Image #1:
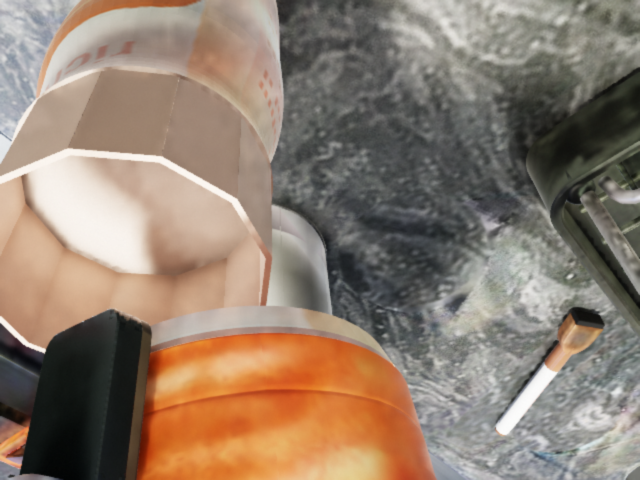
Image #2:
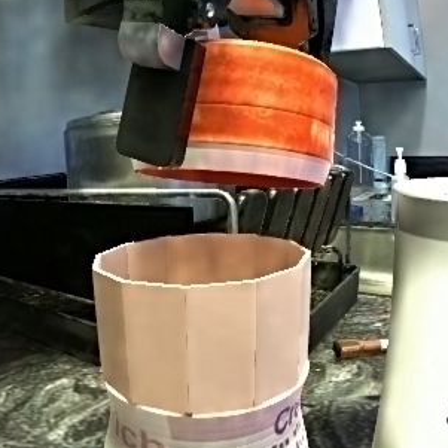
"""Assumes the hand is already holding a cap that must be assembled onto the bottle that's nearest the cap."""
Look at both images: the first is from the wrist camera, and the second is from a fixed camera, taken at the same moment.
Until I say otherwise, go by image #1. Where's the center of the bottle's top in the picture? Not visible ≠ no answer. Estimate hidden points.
(122, 278)
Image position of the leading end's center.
(236, 398)
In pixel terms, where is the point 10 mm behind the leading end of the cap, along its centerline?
(240, 443)
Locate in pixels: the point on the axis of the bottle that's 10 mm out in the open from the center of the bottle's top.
(113, 311)
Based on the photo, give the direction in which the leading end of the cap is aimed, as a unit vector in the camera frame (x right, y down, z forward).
[-0.16, -0.74, 0.65]
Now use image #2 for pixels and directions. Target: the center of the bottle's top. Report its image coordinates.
(201, 254)
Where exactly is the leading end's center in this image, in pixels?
(228, 179)
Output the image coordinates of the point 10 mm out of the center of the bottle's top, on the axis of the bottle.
(200, 221)
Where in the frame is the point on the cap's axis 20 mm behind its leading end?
(232, 122)
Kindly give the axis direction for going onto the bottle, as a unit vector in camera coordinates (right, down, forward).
[0.07, 0.99, 0.13]
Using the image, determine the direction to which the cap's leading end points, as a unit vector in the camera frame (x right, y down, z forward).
[-0.08, 1.00, 0.01]
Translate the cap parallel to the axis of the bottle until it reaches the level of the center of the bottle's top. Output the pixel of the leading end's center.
(230, 234)
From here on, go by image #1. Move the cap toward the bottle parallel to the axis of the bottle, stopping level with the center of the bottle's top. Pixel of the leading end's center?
(238, 330)
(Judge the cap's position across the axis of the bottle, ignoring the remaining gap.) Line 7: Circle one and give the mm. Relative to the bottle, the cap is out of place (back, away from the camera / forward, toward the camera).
Back, away from the camera, 12.3 mm
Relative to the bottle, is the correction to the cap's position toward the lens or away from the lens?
Toward the lens
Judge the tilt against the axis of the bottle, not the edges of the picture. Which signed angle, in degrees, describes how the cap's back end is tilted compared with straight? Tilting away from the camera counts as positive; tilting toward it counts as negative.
+8.1°
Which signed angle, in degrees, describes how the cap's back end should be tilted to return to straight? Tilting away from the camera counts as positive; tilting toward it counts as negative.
-8.1°
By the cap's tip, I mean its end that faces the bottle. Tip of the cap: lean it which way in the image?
Right
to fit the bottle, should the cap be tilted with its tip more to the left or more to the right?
right
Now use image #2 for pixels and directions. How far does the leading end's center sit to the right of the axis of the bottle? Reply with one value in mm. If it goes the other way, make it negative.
9.7
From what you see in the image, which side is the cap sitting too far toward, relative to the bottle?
The right
